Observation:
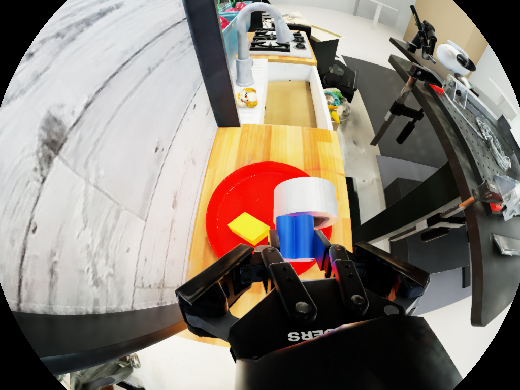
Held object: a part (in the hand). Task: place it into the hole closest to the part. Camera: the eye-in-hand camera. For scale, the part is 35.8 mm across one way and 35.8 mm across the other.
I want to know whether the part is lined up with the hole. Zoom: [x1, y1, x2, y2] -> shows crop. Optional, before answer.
[210, 160, 350, 300]
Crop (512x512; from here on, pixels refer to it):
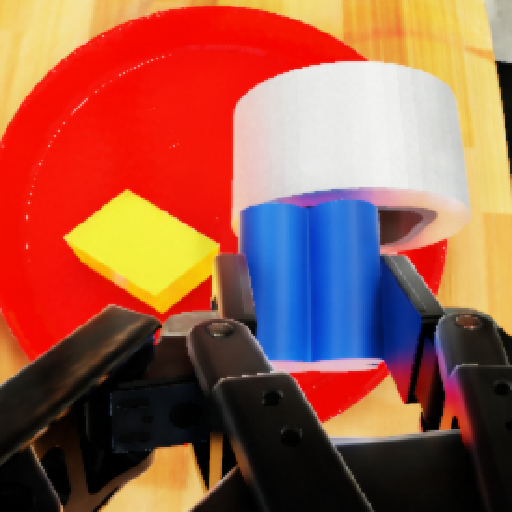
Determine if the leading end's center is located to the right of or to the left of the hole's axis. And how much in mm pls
12 mm left
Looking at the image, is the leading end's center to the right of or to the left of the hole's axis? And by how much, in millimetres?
12 mm left
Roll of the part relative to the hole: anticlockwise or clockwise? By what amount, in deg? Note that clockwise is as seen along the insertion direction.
11.2° anticlockwise
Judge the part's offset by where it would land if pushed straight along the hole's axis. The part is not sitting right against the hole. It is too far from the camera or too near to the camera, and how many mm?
Too near to the camera, by 26 mm.
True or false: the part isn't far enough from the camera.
True
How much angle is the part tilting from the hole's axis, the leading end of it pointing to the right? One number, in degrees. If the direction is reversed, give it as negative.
-0.3
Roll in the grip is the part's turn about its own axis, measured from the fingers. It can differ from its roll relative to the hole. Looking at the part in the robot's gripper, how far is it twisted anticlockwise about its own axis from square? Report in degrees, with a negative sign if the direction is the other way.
10.8
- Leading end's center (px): [309, 222]
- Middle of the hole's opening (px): [351, 229]
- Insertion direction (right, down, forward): [0.04, -0.91, 0.41]
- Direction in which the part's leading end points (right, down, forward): [0.04, -0.91, 0.42]
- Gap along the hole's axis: 5 mm
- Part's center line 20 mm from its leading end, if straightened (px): [310, 295]
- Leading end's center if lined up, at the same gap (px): [352, 244]
